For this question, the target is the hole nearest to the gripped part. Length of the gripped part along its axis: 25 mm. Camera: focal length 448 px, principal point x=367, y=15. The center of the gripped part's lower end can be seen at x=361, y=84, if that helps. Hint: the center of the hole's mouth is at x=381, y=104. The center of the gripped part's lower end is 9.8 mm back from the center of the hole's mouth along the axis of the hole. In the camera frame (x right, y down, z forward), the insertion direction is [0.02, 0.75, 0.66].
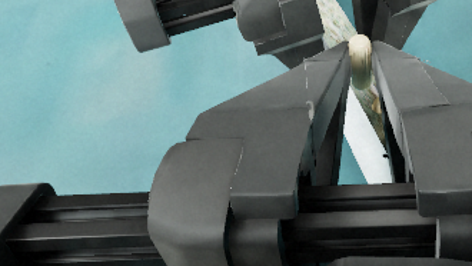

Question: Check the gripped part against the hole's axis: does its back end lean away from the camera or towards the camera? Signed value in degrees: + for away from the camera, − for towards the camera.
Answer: -1
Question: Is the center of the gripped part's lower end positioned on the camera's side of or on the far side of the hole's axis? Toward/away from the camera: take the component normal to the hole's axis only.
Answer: Far side
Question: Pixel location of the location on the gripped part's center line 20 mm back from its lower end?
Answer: x=359, y=49
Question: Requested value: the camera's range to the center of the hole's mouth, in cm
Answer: 18.2 cm
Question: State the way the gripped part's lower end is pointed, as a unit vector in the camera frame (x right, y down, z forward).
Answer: [0.03, 0.74, 0.67]
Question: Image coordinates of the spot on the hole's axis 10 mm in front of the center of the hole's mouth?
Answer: x=381, y=88
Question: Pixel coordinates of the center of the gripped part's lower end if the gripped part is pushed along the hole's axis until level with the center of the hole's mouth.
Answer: x=362, y=100
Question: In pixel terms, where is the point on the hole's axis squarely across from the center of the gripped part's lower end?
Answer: x=381, y=89
